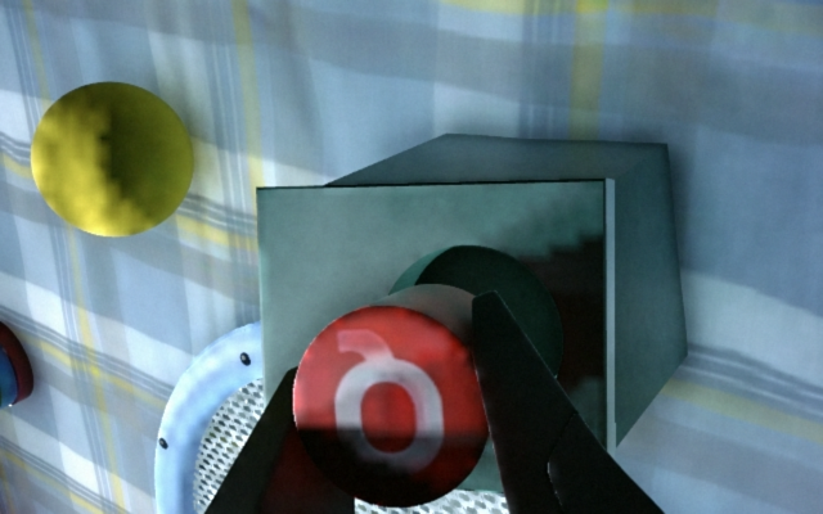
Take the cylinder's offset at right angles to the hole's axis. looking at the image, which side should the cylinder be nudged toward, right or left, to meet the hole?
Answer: right

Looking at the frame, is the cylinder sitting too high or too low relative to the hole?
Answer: Too low

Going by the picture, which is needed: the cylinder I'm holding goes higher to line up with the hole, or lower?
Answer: higher
